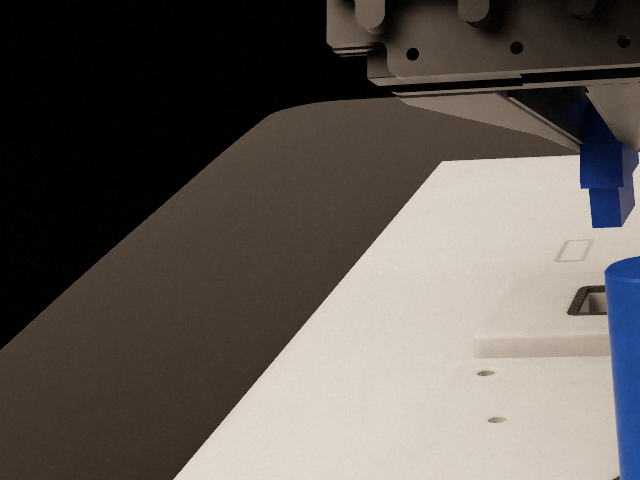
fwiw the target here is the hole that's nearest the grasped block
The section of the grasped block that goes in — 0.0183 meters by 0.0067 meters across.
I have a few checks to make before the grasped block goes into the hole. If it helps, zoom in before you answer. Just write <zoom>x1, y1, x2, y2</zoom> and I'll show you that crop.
<zoom>360, 70, 640, 350</zoom>
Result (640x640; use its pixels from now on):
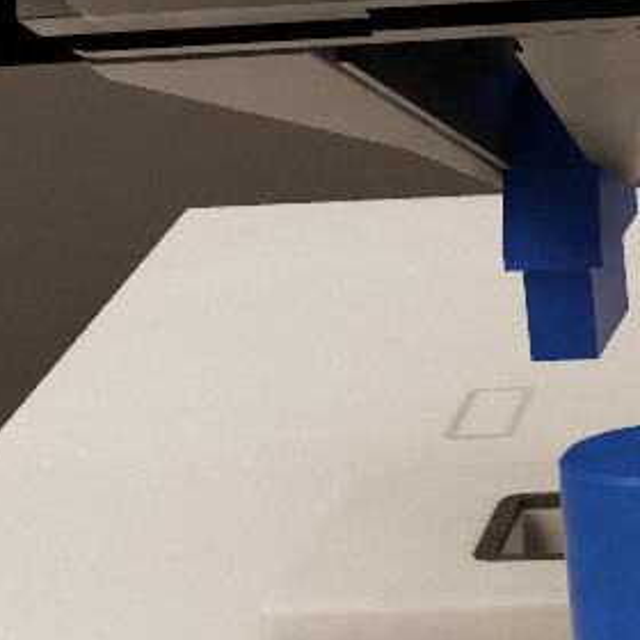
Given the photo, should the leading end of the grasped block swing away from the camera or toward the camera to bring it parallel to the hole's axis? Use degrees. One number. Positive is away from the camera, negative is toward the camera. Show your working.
Leading end at (580, 334)
20 mm back along its center line: (563, 139)
If it were straight, that would be at (566, 138)
The difference has a component of 0.6 px toward the camera
At about 2.18 px/mm, that's 0.6 / 2.18 = 0.3 mm
Its top leans asin(0.3 / 20) = 1° that way, so its leading end points away from the camera
So: -1
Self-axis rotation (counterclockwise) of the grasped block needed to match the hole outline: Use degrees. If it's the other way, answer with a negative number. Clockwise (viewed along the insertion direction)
3
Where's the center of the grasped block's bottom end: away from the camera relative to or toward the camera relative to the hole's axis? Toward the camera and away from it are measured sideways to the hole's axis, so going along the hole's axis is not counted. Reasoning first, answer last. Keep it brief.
Leading end at (580, 334), hole at (543, 525)
Gap along the axis ≈ 21.9 mm
Pushed straight in, it lands at (596, 545)
Its miss has a component of 23.7 px toward the camera
Scale that way ≈ 2.86 px/mm
Offset = 23.7 / 2.86 = 8.3 mm
So: toward
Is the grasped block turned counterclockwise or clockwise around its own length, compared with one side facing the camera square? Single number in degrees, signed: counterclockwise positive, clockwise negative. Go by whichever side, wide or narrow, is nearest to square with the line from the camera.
-11
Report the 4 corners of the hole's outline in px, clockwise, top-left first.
(520, 498), (592, 496), (567, 552), (493, 554)
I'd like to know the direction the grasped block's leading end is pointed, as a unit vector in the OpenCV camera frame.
[0.12, 0.96, 0.26]
